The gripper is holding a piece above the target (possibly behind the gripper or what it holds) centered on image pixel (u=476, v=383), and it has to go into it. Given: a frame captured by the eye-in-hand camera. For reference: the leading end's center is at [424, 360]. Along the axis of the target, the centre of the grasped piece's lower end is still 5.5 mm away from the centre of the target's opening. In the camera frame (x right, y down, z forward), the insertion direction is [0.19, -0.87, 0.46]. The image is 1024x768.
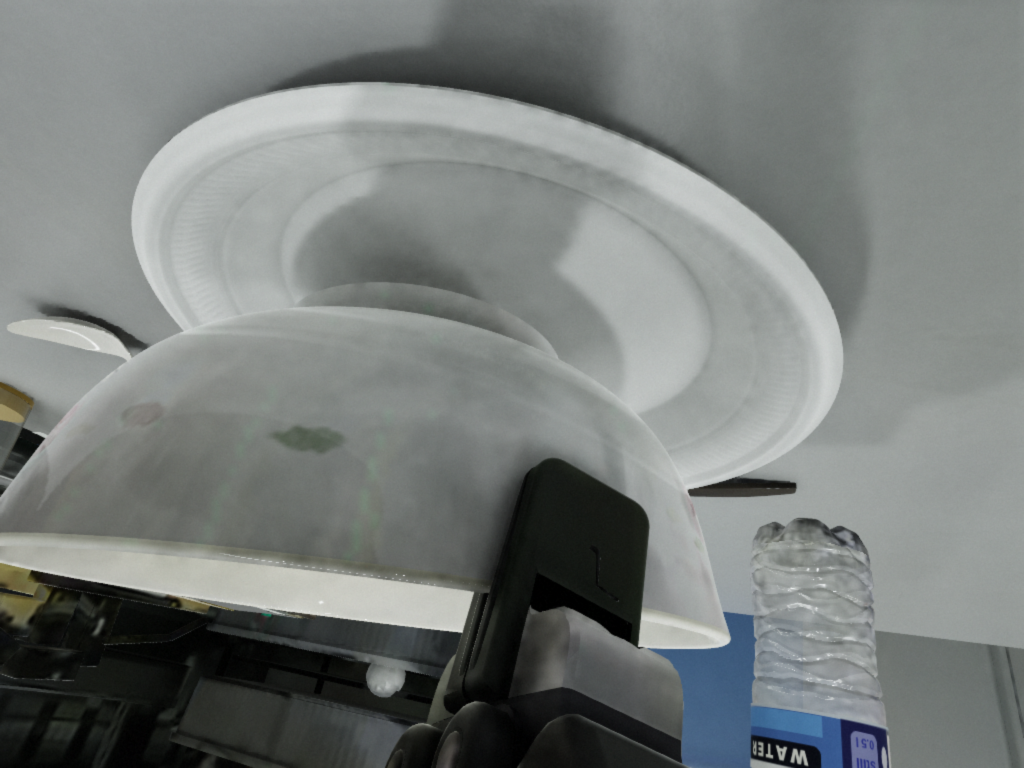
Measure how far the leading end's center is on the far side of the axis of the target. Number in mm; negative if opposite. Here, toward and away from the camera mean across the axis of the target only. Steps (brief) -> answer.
Leading end at [424, 360], target at [476, 383]
Gap along the axis ≈ 5.5 mm
Pushed straight in, it lands at [429, 346]
Its miss has a component of 23.1 px nearer to the camera
Scale that way ≈ 1.39 px/mm
Offset = 23.1 / 1.39 = 16.6 mm
So: -16.6

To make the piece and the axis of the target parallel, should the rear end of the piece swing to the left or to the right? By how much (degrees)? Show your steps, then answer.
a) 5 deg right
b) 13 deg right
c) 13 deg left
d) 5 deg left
Leading end at [424, 360]
50 mm back along its center line: [395, 515]
If it were straight, that would be at [379, 511]
The difference has a component of 16.4 px to the right
At about 3.56 px/mm, that's 16.4 / 3.56 = 4.6 mm
Its rear end leans asin(4.6 / 50) = 5° that way, so its leading end points to the left
So: d

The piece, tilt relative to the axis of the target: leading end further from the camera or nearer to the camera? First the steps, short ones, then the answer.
If it were straight, the piece would be seen about 62° from end-on
It's seen about 64° from end-on
Its rear end leans 64 - 62 = 2° further from the camera, so its leading end points nearer to the camera
So: nearer

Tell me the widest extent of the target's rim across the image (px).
659

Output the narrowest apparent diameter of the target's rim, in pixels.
326

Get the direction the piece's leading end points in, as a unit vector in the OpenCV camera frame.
[0.10, -0.90, 0.42]

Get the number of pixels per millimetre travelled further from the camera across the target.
1.3
